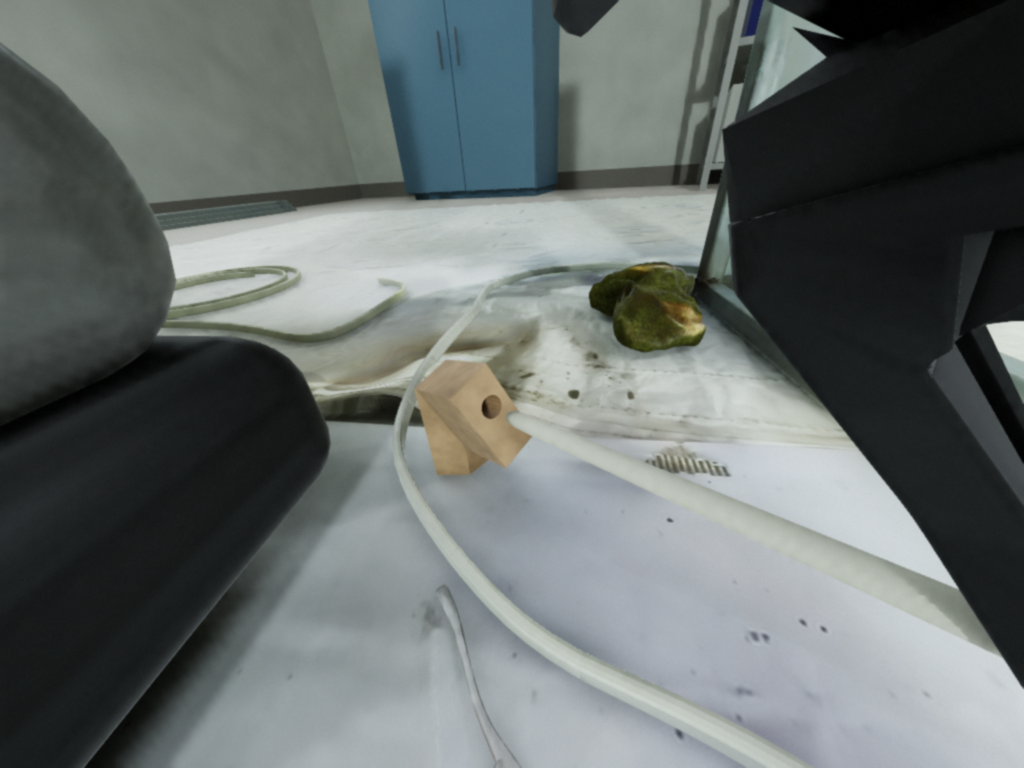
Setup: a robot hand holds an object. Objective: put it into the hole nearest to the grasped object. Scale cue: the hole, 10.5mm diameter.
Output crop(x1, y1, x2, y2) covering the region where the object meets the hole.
crop(450, 360, 550, 460)
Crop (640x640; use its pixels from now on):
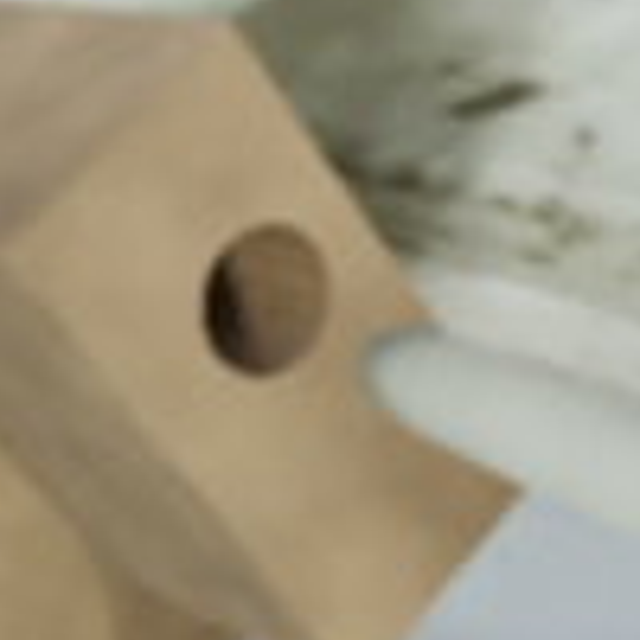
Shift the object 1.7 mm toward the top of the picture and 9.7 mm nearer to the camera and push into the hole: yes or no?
No. Swing the object's rear end 5 deg toward the top of the picture, pivoting on its leading end. Then make that move, and push it straight in.
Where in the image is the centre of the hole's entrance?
[267, 300]
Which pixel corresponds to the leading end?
[377, 358]
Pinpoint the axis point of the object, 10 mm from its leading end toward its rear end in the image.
[468, 398]
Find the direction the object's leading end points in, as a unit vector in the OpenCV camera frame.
[-0.61, -0.19, 0.77]
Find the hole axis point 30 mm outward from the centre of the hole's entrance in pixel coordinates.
[567, 384]
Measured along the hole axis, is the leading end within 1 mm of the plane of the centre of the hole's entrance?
Yes
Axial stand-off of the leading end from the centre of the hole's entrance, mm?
0.9 mm
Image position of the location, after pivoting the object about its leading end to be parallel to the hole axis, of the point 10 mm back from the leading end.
[468, 385]
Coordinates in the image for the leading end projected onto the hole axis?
[275, 303]
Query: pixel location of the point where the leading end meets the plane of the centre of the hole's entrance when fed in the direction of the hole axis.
[369, 355]
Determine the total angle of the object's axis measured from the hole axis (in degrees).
5
